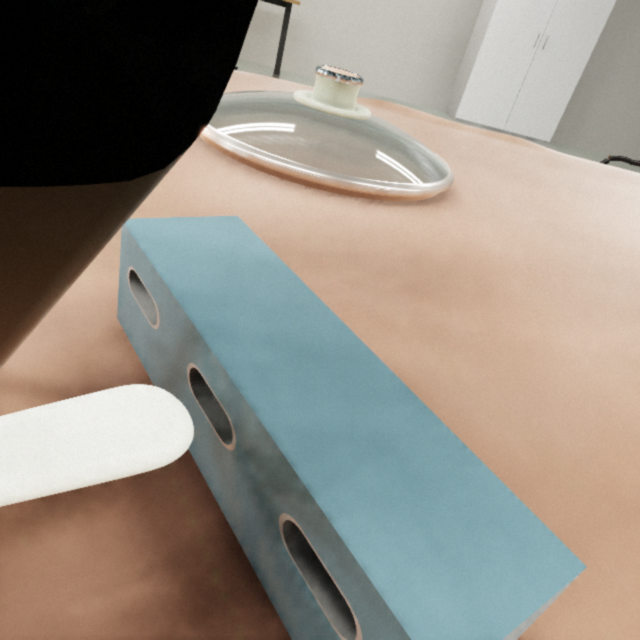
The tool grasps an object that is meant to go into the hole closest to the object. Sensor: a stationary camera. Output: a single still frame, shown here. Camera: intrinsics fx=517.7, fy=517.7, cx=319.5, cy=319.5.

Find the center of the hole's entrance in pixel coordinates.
(209, 404)
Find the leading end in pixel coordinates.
(187, 413)
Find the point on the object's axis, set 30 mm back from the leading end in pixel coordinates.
(50, 446)
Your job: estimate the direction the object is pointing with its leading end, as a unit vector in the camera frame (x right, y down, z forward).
[0.74, -0.10, 0.66]
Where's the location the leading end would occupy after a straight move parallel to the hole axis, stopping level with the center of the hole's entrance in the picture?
(217, 405)
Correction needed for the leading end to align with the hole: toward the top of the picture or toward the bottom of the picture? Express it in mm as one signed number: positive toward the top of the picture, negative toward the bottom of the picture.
0.6
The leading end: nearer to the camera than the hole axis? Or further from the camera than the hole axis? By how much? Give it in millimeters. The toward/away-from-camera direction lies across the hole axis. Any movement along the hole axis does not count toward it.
Nearer, 4.8 mm
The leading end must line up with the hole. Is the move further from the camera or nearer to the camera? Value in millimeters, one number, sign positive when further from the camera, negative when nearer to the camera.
4.8
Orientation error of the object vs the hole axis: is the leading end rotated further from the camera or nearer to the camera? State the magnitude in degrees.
Further, 6°
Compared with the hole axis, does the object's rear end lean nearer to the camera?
Yes
